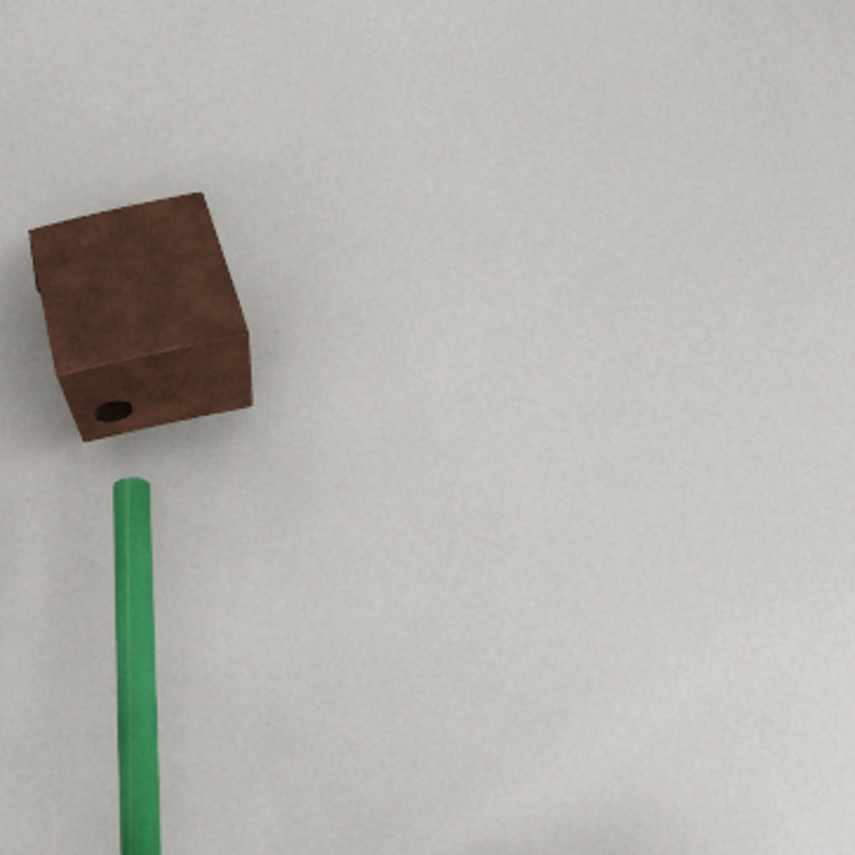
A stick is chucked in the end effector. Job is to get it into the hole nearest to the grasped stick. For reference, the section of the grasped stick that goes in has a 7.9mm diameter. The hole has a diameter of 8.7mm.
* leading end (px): (131, 486)
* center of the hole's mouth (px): (113, 411)
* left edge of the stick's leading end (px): (112, 487)
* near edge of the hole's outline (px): (111, 401)
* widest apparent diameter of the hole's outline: 39 px
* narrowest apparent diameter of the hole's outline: 20 px
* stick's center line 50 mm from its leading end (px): (138, 715)
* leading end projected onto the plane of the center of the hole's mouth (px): (111, 395)
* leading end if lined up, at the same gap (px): (132, 501)

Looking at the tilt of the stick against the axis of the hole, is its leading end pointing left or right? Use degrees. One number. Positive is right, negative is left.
9

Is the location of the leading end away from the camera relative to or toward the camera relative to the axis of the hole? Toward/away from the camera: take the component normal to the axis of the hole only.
toward

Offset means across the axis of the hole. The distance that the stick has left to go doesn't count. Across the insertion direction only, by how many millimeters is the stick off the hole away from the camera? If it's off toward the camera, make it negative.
-7 mm
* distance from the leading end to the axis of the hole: 7 mm
